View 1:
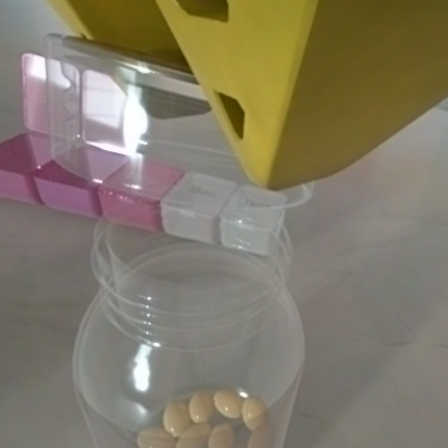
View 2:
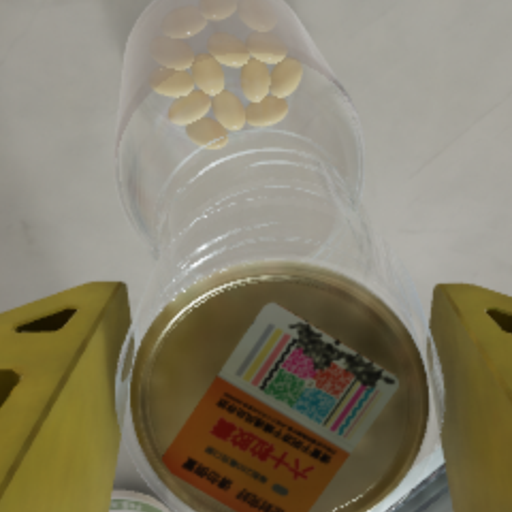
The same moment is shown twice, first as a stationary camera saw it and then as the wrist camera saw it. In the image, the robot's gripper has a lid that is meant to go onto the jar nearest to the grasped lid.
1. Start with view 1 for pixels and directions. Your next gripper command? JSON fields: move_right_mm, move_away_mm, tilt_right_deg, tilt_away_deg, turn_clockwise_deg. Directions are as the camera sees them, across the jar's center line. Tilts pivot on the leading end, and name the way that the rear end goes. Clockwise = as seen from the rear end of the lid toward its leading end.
{"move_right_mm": 0.2, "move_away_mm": -0.2, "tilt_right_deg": -5, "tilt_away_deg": -14, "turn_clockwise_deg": 0}
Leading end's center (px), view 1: [198, 169]
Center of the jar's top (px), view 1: [200, 229]
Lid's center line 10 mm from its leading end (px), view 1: [203, 107]
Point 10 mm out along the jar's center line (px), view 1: [199, 182]
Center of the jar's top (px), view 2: [268, 272]
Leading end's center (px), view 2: [280, 331]
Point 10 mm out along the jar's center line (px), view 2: [279, 318]
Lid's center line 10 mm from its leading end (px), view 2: [279, 377]
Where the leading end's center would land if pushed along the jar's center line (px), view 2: [266, 273]
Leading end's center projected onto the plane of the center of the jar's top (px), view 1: [198, 228]
